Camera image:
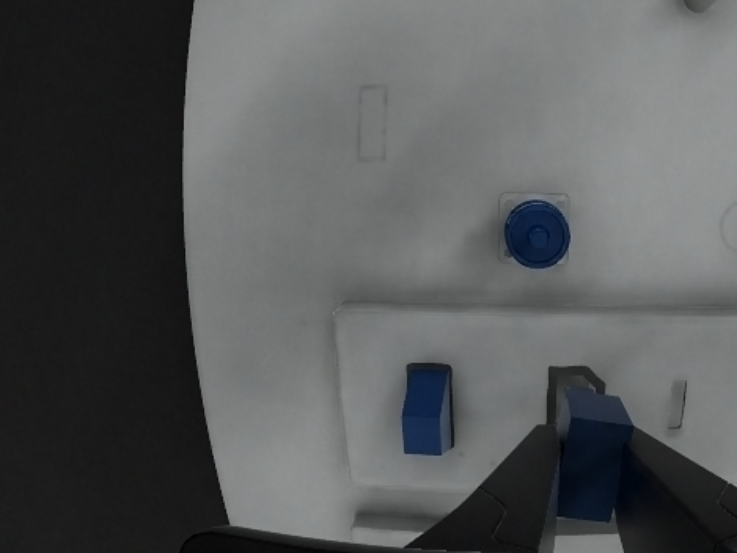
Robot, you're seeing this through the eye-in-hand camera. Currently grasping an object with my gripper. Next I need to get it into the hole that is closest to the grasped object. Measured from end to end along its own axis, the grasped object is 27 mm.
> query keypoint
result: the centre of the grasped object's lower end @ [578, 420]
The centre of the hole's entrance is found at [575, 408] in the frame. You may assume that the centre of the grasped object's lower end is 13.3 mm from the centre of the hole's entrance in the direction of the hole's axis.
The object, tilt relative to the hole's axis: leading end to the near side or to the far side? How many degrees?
3° to the far side
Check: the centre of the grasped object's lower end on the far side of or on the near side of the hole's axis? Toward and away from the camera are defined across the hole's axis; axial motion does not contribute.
near side
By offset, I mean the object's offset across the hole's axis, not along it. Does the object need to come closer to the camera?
No.
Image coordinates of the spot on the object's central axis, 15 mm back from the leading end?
[584, 447]
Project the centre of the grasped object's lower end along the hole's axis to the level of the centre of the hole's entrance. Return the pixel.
[572, 399]
